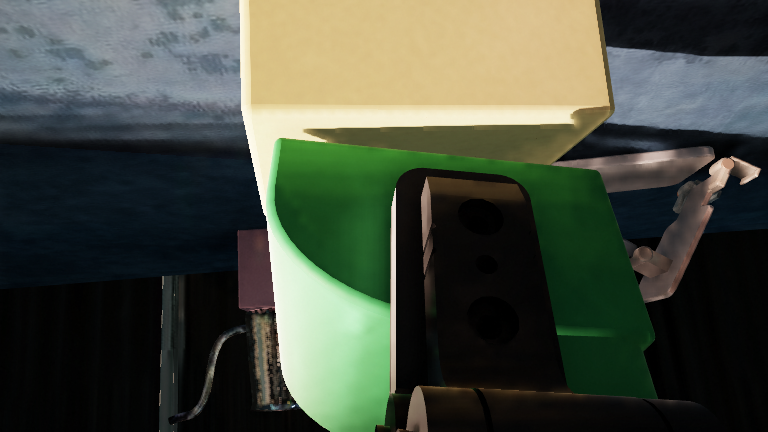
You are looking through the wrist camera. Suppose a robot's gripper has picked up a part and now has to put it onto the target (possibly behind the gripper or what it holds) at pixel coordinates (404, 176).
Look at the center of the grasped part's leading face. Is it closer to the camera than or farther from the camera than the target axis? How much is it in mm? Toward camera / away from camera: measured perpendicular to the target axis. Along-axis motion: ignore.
0.6 mm farther

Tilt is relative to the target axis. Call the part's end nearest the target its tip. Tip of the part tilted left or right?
Right

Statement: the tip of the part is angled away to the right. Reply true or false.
true

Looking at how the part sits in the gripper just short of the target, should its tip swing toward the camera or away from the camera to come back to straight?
Its tip should swing 24° toward the camera.

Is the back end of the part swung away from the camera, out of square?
No

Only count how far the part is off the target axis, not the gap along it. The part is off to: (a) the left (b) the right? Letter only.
b
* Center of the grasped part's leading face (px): (418, 250)
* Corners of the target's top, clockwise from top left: (230, 113), (626, 108), (499, 210), (264, 219)
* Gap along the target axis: 18.0 mm
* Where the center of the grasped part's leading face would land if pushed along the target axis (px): (411, 176)
